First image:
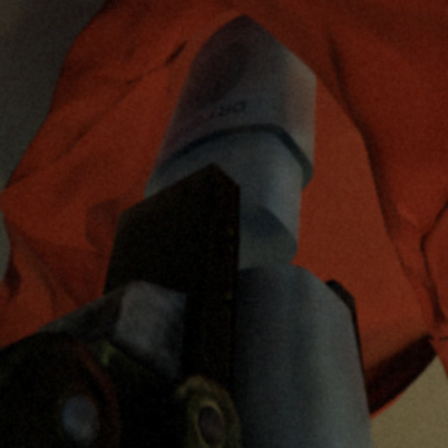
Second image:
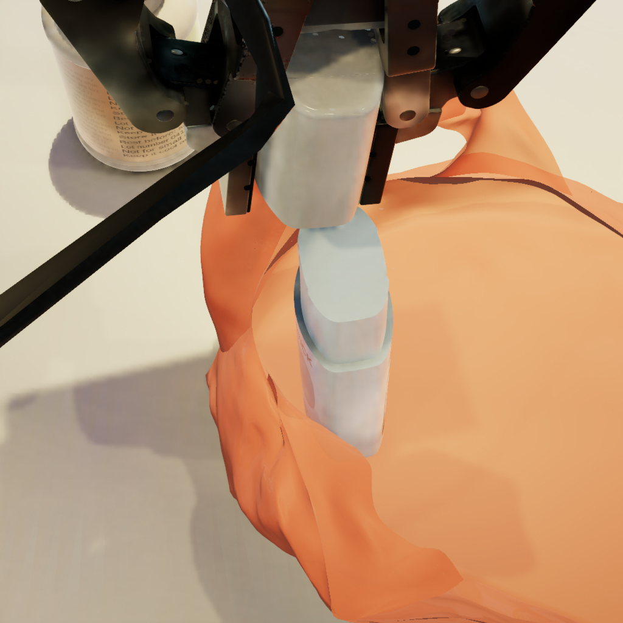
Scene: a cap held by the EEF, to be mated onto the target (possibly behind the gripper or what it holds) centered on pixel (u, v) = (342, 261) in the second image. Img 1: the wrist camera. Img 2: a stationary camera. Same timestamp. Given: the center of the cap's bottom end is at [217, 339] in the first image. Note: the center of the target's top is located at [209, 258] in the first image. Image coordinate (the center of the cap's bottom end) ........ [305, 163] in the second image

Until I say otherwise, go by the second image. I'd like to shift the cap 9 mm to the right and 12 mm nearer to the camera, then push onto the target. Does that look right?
No. Swing the cap's rear end 7° to the left and 5° nearer to the camera, pivoting on its leading end. Then make that move, and guide it straight on.
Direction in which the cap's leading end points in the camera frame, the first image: [-0.02, -0.64, 0.76]
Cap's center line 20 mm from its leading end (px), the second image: [312, 113]
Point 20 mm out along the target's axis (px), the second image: [342, 224]
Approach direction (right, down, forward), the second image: [0.03, 0.48, 0.88]
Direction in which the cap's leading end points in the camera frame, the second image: [-0.10, 0.55, 0.83]
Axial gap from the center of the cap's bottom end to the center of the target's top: 32 mm
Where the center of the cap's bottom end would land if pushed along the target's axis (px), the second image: [309, 226]
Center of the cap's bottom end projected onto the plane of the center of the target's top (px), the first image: [239, 213]
